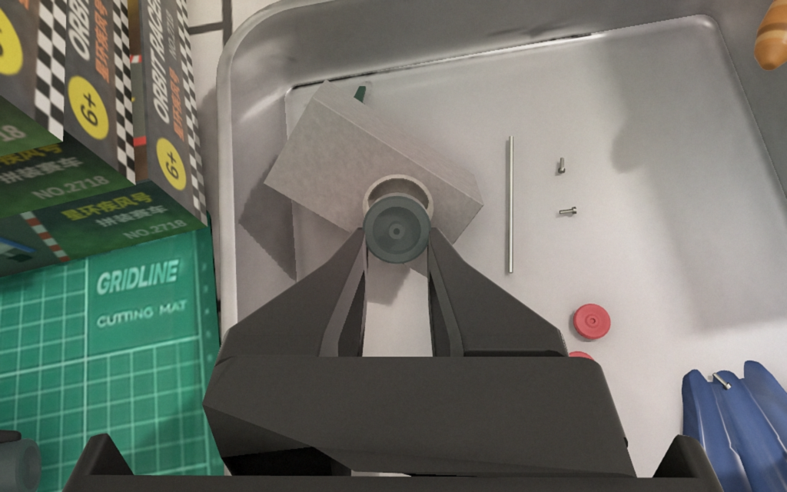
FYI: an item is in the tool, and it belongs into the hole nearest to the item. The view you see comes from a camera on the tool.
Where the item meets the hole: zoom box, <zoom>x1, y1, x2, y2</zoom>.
<zoom>330, 130, 470, 270</zoom>
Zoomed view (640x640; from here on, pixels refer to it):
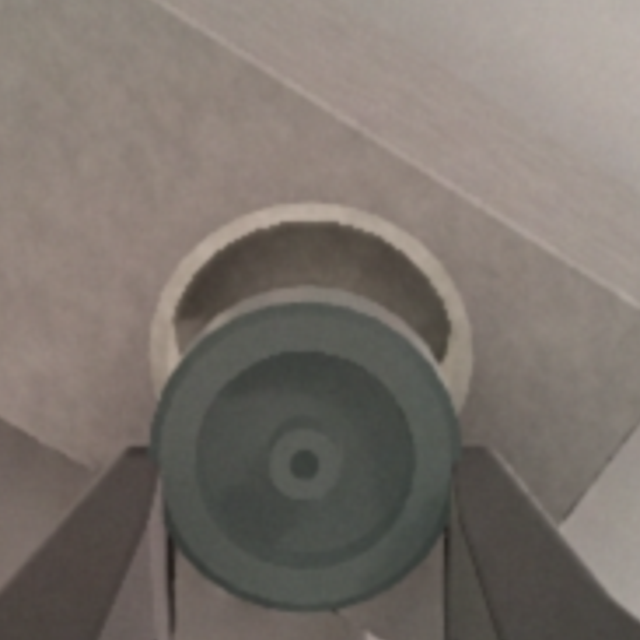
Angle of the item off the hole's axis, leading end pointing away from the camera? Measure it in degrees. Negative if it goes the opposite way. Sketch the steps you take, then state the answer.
If it were straight, the item would be seen about 24° from end-on
It's seen about 10° from end-on
Its back end leans 24 - 10 = 14° nearer to the camera, so its leading end points further from the camera
=> +14
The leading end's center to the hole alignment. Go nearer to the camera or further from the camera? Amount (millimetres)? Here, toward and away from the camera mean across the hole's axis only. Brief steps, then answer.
Leading end at (307, 434), hole at (310, 357)
Gap along the axis ≈ 14.2 mm
Pushed straight in, it lands at (310, 357)
Its miss has a component of 0.5 px nearer to the camera
Scale that way ≈ 12.19 px/mm
Offset = 0.5 / 12.19 = 0.0 mm
=> 0.0 mm
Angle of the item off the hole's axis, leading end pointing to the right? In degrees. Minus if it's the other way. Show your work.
Leading end at (307, 434)
10 mm back along its center line: (305, 458)
If it were straight, that would be at (305, 494)
The difference has a component of 1.5 px to the left
At about 14.82 px/mm, that's 1.5 / 14.82 = 0.1 mm
Its back end leans asin(0.1 / 10) = 1° that way, so its leading end points to the right
=> +1
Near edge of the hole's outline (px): (316, 220)
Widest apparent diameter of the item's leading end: 297 px
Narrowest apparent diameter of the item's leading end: 292 px
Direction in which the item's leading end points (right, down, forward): [0.02, -0.20, 0.98]
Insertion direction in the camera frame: [0.02, -0.44, 0.90]
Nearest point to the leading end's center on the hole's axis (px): (307, 434)
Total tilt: 15 degrees
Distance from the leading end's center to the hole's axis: 0.0 mm
